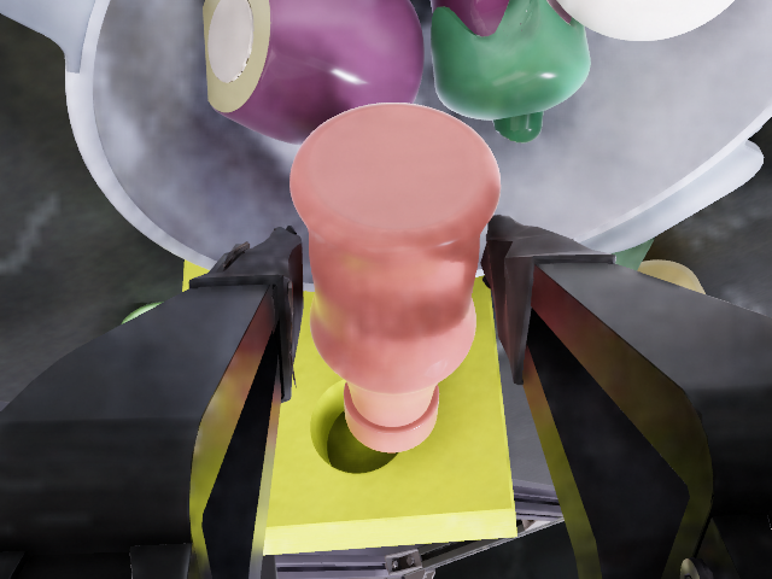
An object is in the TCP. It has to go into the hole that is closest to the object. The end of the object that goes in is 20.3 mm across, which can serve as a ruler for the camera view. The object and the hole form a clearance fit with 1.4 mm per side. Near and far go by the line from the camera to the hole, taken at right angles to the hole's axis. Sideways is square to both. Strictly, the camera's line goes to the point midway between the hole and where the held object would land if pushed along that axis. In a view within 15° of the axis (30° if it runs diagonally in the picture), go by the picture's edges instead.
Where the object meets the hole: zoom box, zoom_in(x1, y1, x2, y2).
zoom_in(140, 189, 530, 579)
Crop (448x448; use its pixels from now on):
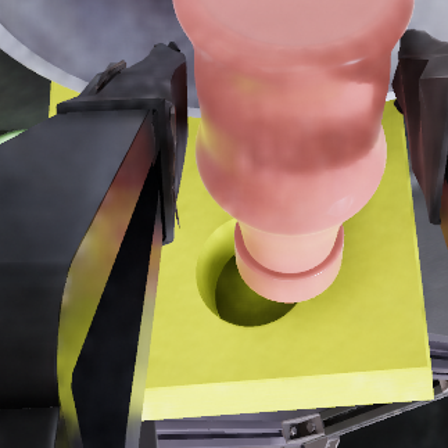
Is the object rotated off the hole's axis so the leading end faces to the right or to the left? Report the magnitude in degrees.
14 degrees left
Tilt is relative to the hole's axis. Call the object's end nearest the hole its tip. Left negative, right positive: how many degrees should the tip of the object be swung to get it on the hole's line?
14°
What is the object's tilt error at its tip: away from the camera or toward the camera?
The tip is off by 7° toward the camera.
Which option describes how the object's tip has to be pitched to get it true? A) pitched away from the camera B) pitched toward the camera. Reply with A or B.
A
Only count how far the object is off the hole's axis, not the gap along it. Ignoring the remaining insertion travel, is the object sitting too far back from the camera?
No.
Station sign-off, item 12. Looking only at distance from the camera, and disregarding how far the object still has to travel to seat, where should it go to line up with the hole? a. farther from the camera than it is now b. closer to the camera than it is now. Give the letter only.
a
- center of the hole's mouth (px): (252, 269)
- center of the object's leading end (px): (288, 257)
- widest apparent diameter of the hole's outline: 116 px
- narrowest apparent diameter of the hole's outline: 109 px
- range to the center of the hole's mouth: 19.4 cm
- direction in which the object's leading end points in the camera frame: [0.00, 0.61, 0.79]
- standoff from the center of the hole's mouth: 7.0 mm
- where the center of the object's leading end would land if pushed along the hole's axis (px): (293, 267)
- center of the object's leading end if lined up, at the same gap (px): (245, 259)
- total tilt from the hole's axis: 15 degrees
